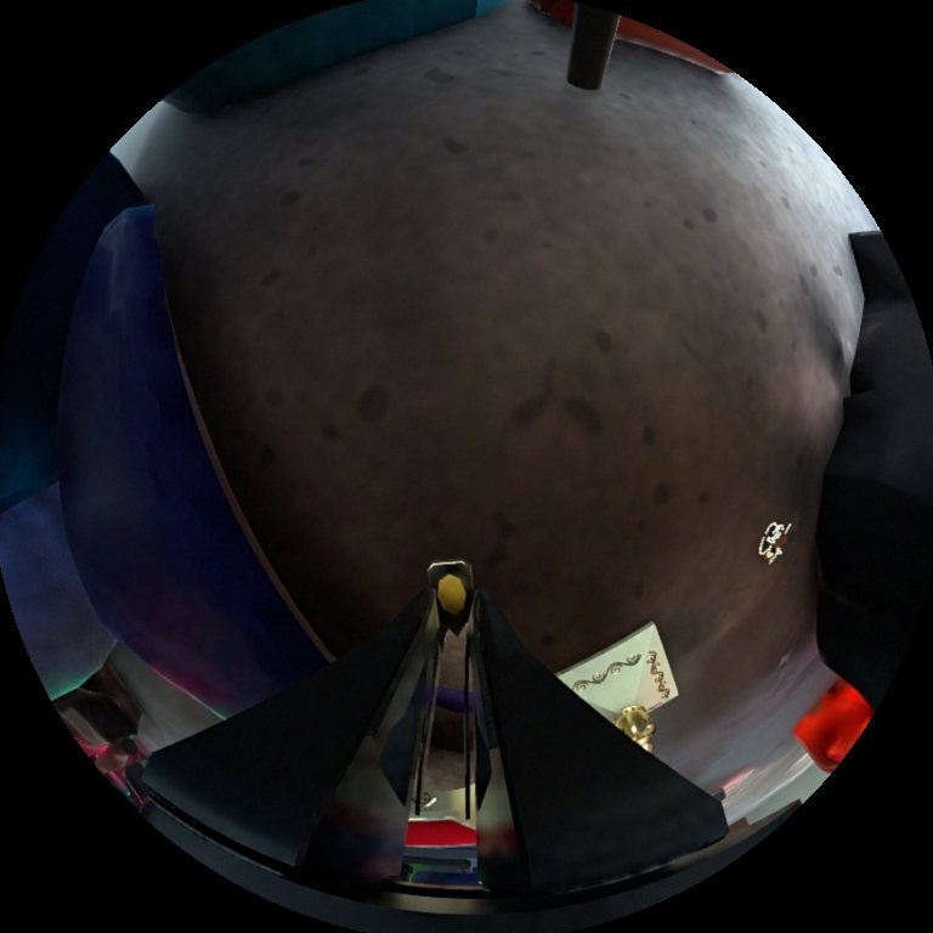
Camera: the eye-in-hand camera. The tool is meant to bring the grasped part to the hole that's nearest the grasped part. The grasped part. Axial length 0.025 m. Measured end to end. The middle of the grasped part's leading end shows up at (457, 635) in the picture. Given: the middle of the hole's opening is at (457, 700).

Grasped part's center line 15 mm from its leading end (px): (452, 592)
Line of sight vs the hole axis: 37.9°
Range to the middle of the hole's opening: 11.6 cm
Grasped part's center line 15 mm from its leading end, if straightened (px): (467, 596)
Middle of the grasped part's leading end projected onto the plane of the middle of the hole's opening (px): (444, 684)
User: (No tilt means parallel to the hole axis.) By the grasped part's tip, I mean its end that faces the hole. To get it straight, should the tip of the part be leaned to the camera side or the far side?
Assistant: Lean it 4.9° to the far side.
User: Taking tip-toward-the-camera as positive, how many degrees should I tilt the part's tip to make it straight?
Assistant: -4.9 degrees
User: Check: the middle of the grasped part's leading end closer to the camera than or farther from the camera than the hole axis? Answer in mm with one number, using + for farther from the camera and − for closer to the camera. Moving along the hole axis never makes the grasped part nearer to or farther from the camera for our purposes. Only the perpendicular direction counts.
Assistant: 5.6
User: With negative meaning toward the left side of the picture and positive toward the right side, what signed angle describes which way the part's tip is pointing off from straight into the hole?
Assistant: +17.2°
